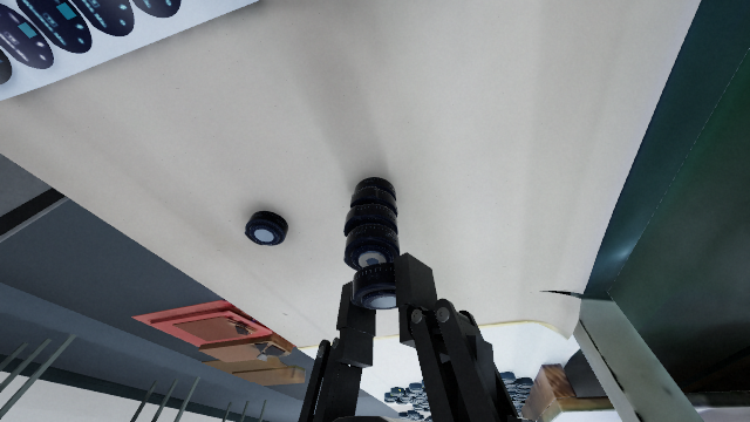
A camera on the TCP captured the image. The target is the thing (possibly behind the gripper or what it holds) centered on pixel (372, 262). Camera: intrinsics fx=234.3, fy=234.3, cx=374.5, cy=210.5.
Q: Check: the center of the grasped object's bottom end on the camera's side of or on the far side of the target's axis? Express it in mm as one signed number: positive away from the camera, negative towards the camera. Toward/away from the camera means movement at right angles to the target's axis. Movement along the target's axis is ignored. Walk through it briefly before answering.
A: Leading end at [382, 277], target at [372, 262]
Gap along the axis ≈ 10.0 mm
Pushed straight on, it lands at [382, 260]
Its miss has a component of 2.3 px towards the camera
Scale that way ≈ 1.19 px/mm
Offset = 2.3 / 1.19 = 1.9 mm
=> -1.9
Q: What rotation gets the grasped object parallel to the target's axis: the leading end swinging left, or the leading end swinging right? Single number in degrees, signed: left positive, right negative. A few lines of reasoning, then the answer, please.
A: Leading end at [382, 277]
10 mm back along its center line: [384, 298]
If it were straight, that would be at [382, 296]
The difference has a component of 1.6 px right
At about 2.24 px/mm, that's 1.6 / 2.24 = 0.7 mm
Its rear end leans asin(0.7 / 10) = 4° that way, so its leading end points left
=> -4
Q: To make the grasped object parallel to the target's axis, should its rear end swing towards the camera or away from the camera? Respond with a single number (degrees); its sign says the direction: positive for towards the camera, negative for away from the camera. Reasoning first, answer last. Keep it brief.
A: If it were straight, the grasped object would be seen about 57° from end-on
It's seen about 66° from end-on
Its rear end leans 66 - 57 = 9° away from the camera, so its leading end points towards the camera
=> 9
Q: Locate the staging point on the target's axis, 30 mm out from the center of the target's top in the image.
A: [370, 321]
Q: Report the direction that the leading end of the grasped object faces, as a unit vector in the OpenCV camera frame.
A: [-0.05, -0.76, 0.64]
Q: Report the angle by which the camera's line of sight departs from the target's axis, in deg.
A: 54
